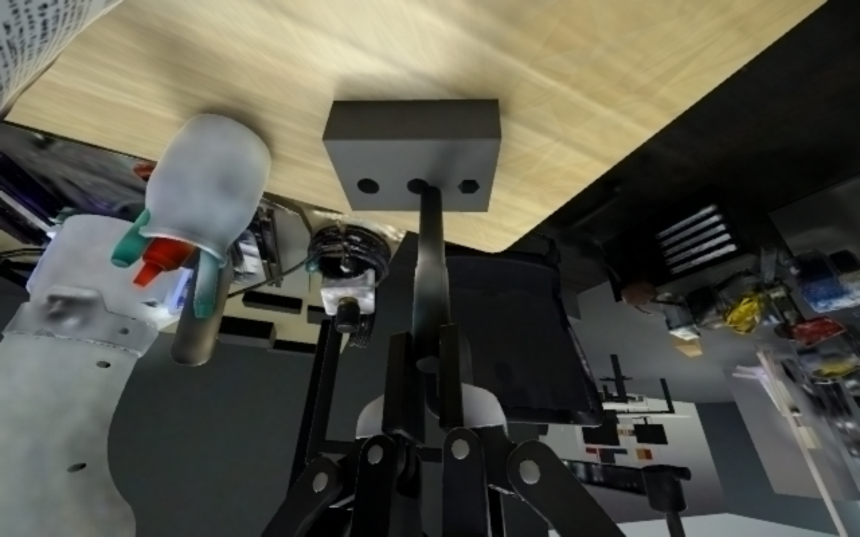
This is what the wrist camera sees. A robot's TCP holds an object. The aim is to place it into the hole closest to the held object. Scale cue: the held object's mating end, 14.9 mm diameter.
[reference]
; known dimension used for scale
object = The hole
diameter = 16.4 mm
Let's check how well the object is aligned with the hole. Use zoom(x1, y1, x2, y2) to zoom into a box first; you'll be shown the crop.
zoom(340, 150, 480, 290)
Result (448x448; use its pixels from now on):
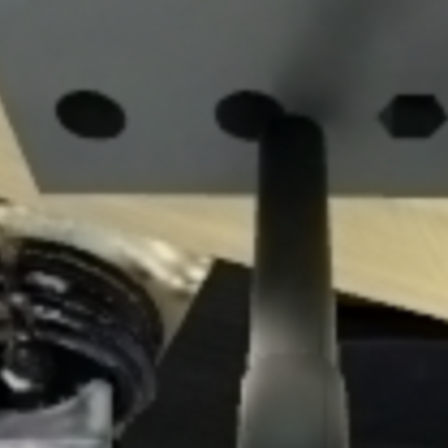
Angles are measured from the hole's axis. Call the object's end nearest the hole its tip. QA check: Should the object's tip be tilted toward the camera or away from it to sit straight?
The tip should be tilted 20° toward the camera.
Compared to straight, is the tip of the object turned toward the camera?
No
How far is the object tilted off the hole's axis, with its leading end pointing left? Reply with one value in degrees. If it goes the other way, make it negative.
1
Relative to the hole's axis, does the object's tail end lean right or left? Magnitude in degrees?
1° right
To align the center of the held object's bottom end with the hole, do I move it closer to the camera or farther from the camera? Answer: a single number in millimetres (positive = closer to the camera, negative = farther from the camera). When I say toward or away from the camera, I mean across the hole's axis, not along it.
-0.9
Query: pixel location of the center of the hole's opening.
(250, 116)
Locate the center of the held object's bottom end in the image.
(292, 142)
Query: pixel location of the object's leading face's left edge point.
(258, 140)
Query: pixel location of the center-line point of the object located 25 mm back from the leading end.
(292, 203)
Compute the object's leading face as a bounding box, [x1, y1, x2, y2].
[259, 112, 325, 171]
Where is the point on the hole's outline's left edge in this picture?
(214, 113)
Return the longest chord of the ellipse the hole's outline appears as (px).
72
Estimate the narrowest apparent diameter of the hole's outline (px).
50
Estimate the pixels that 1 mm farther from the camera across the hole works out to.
3.0
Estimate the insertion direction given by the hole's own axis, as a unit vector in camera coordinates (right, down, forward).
[0.05, -0.89, 0.46]
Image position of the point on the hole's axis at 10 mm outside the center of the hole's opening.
(247, 150)
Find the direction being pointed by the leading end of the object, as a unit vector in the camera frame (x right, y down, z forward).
[0.00, -0.68, 0.74]
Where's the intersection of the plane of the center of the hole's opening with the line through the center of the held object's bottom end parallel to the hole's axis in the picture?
(293, 117)
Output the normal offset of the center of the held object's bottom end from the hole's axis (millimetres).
9.9
